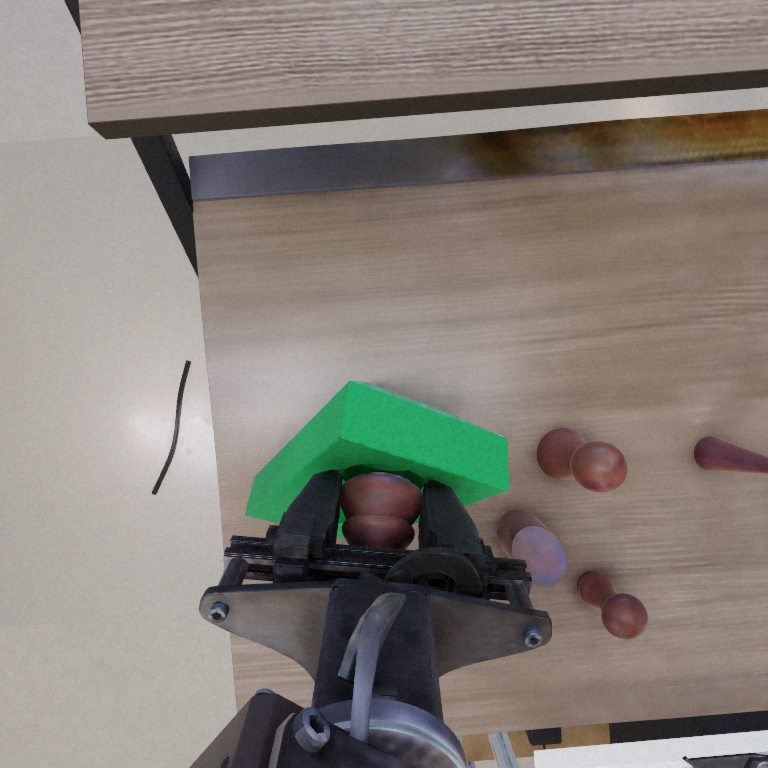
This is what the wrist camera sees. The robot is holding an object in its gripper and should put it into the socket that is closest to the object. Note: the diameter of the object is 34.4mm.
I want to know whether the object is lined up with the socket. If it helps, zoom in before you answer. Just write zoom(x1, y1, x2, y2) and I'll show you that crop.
zoom(290, 400, 440, 550)
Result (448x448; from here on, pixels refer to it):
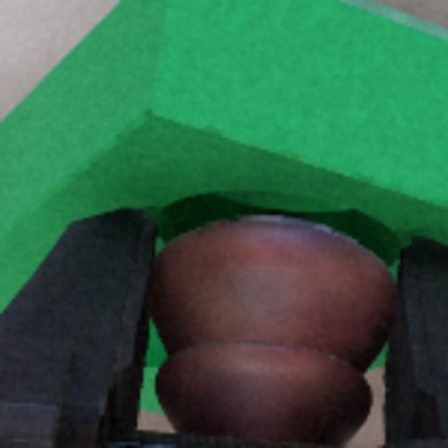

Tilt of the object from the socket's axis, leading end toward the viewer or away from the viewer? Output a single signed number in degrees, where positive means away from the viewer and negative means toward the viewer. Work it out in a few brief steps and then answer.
Leading end at [275, 259]
20 mm back along its center line: [262, 401]
If it were straight, that would be at [259, 406]
The difference has a component of 4.0 px toward the viewer
At about 1.9 px/mm, that's 4.0 / 1.9 = 2.1 mm
Its tail end leans asin(2.1 / 20) = 6° that way, so its leading end points away from the viewer
So: 6

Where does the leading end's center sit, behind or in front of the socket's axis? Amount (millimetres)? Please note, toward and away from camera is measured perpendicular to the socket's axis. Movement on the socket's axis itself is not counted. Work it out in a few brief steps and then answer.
Leading end at [275, 259], socket at [277, 239]
Gap along the axis ≈ 5.9 mm
Pushed straight in, it lands at [280, 219]
Its miss has a component of 20.4 px toward the viewer
Scale that way ≈ 2.47 px/mm
Offset = 20.4 / 2.47 = 8.3 mm
So: in front, 8.3 mm

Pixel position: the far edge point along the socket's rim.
[273, 279]

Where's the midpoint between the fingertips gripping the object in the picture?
[271, 289]

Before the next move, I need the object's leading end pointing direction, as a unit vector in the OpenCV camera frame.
[0.08, -0.79, 0.61]

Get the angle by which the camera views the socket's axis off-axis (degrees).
70°

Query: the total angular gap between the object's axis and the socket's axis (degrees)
6°
